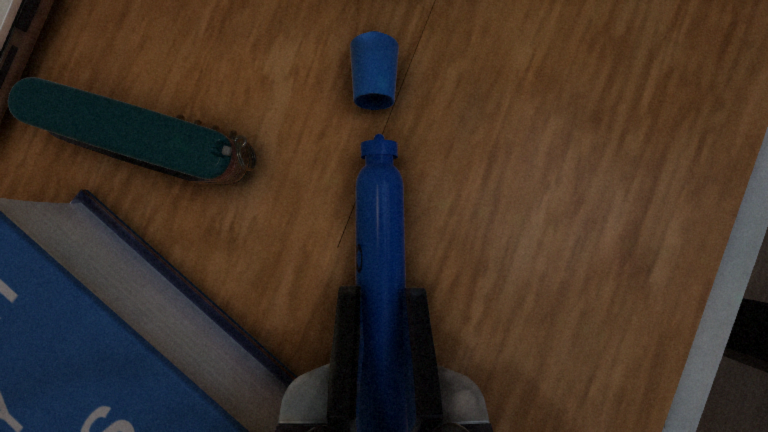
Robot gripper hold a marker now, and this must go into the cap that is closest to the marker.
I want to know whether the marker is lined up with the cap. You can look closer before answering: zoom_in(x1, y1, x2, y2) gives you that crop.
zoom_in(270, 40, 500, 270)
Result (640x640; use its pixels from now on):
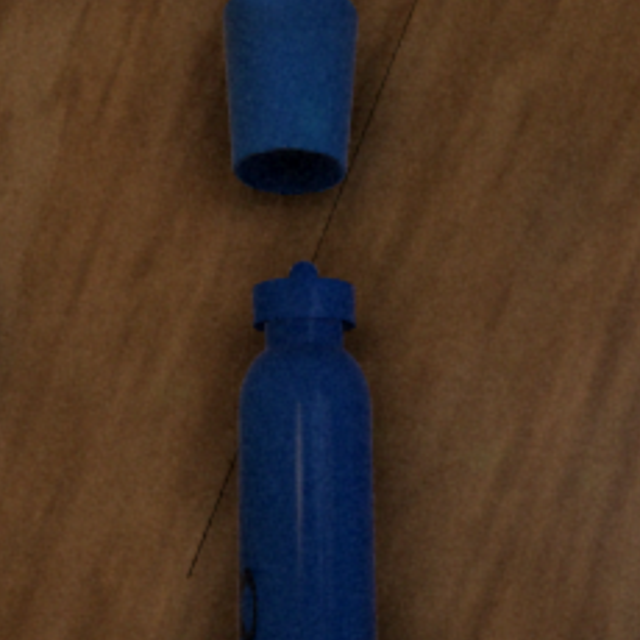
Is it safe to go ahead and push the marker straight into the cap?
No. Tilt the marker's tail end 4 degrees to the near side, pivoting on its leading end. Shift the marker 1.9 mm left and 6.7 mm to the far side. Then guide it straight in.
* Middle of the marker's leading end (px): (303, 260)
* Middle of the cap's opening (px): (289, 173)
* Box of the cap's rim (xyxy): [237, 150, 341, 193]
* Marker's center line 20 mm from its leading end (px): (305, 419)
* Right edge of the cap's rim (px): (342, 174)
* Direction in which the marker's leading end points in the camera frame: [-0.01, -1.00, -0.01]
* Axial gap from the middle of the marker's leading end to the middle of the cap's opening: 14.1 mm
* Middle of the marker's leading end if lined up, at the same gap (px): (289, 276)
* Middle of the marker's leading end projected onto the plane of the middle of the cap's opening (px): (304, 151)
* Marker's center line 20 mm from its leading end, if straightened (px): (302, 418)
